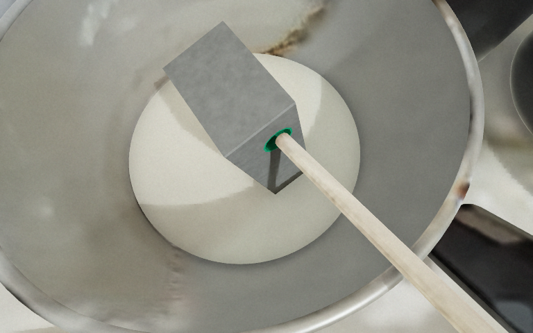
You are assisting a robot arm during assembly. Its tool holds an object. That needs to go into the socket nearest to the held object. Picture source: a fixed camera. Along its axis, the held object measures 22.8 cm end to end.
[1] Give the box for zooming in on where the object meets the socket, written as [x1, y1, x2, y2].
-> [240, 100, 350, 210]
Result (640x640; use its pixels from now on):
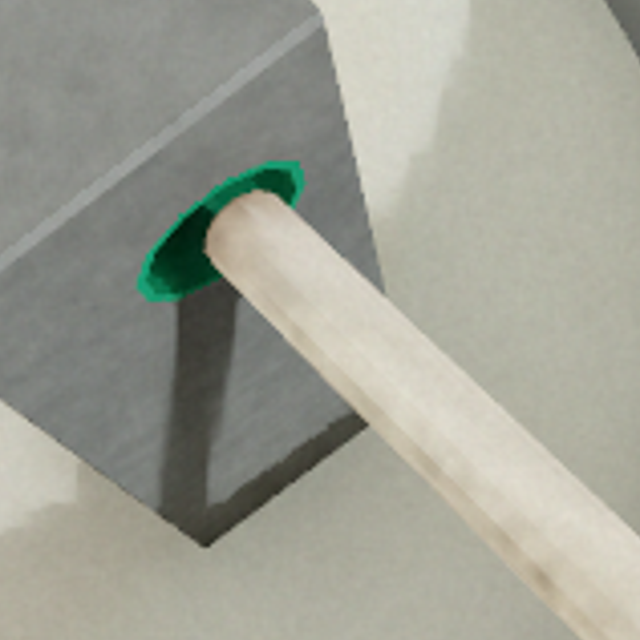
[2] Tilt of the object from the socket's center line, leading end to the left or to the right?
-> Left
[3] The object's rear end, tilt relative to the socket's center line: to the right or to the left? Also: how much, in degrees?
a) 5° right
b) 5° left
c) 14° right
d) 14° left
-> a
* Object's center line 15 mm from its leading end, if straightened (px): [405, 428]
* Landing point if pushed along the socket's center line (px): [220, 202]
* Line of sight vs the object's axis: 55°
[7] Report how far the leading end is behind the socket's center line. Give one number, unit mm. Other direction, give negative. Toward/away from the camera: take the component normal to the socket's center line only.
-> -3.8
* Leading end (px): [237, 223]
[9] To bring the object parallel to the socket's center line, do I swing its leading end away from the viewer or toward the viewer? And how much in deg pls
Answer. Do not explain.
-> 14° toward
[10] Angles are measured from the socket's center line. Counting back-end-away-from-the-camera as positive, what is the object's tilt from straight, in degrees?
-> -14 degrees
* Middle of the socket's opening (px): [222, 233]
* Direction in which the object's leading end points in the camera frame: [-0.55, -0.63, 0.54]
